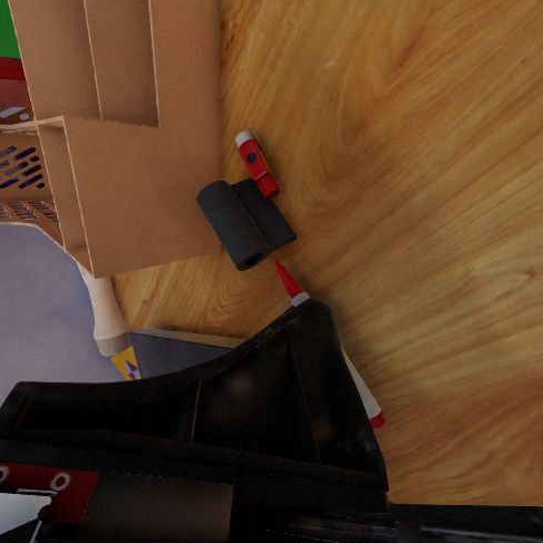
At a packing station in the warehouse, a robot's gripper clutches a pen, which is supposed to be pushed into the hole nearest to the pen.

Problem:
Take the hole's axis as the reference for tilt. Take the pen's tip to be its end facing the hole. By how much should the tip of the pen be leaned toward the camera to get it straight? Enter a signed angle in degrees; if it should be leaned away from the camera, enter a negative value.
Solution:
2°
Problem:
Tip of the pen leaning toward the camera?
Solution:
No
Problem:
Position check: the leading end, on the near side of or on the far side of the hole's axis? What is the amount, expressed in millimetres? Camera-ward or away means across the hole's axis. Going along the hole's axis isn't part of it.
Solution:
far side, 3.9 mm
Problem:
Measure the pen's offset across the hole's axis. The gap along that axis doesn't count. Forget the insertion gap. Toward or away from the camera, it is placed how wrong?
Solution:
Too far away from the camera
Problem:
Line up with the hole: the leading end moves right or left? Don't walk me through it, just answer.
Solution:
left
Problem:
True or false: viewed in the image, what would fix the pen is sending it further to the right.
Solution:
False
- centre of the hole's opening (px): [254, 259]
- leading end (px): [275, 260]
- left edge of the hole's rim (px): [245, 265]
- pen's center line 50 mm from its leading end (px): [324, 338]
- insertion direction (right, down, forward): [-0.52, -0.82, 0.24]
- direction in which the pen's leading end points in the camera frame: [-0.50, -0.82, 0.27]
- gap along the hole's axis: 6.1 mm
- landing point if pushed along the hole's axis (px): [270, 252]
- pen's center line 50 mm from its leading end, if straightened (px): [326, 337]
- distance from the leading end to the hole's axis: 10.4 mm
